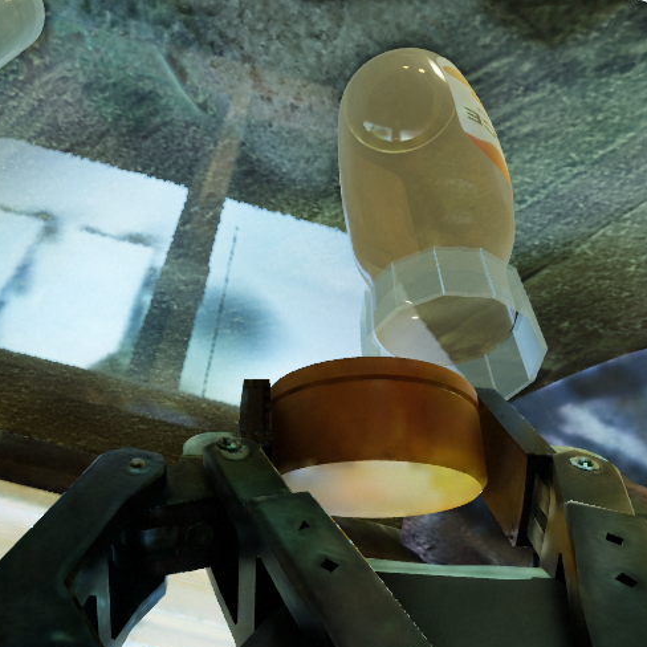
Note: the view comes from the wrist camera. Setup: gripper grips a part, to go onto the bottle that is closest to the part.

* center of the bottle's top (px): (451, 358)
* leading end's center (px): (366, 401)
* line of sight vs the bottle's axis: 46°
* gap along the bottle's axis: 15.3 mm
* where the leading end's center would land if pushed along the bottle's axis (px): (363, 360)

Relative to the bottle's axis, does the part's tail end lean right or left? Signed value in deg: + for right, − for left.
-1

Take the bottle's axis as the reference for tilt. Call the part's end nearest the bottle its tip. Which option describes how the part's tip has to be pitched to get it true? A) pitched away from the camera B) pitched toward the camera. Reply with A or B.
A
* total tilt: 17°
